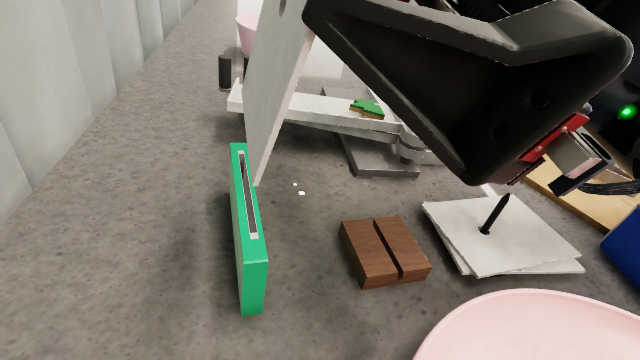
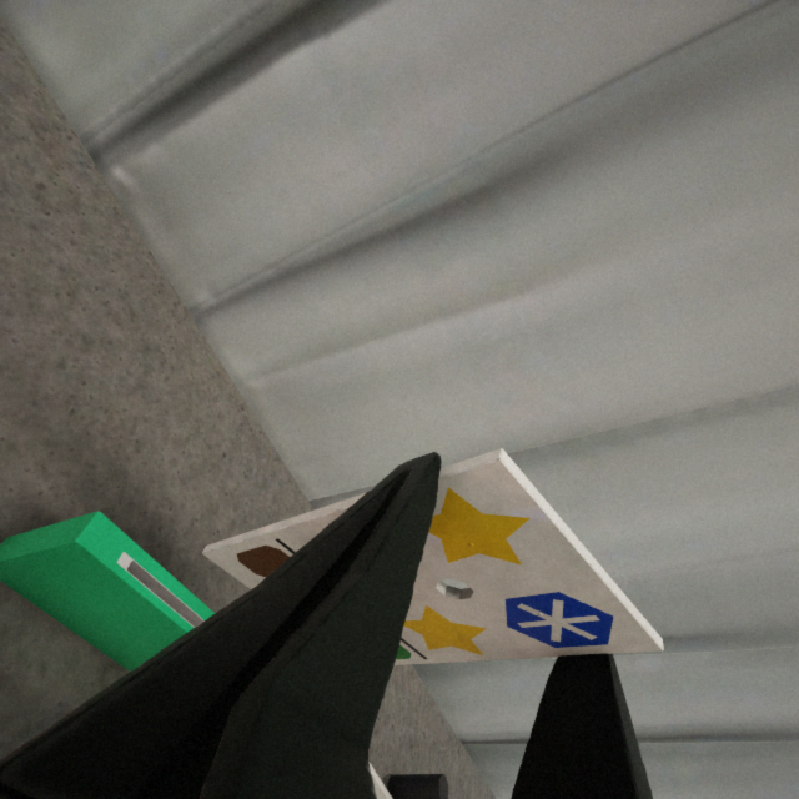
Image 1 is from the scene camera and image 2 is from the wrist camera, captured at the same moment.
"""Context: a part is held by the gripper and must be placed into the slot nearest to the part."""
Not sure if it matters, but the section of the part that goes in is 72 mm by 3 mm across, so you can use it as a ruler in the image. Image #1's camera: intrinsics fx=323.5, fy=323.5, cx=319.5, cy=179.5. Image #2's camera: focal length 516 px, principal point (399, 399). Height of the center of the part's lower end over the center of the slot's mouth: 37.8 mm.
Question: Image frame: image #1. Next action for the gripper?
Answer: Tilt the part's rear end 10° left and 12° farther from the camera, pivoting on its leading end. Then guide it straight in.
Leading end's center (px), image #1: (248, 133)
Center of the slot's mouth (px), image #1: (246, 187)
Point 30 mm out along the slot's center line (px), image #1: (248, 145)
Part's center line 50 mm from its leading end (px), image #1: (273, 47)
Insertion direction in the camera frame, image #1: [-0.17, 0.78, 0.60]
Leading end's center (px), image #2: (288, 611)
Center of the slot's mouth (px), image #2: (201, 625)
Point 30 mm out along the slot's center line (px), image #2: (268, 614)
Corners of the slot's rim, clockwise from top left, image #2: (132, 559), (261, 670), (257, 680), (126, 569)
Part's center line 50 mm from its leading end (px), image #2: (402, 592)
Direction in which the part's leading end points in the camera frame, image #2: [-0.74, 0.34, 0.58]
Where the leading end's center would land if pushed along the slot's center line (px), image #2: (201, 624)
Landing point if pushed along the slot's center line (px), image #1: (246, 187)
